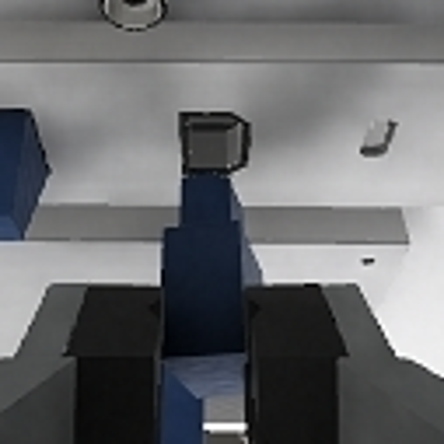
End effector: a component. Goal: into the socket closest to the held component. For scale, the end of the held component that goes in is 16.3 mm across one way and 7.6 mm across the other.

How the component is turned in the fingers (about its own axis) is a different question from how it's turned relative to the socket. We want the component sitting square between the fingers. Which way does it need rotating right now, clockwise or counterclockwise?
It needs rotating clockwise, by 14°.
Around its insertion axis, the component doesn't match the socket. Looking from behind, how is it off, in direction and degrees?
Counter-clockwise by 14°
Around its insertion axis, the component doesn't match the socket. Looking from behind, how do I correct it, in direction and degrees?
Clockwise by 14°
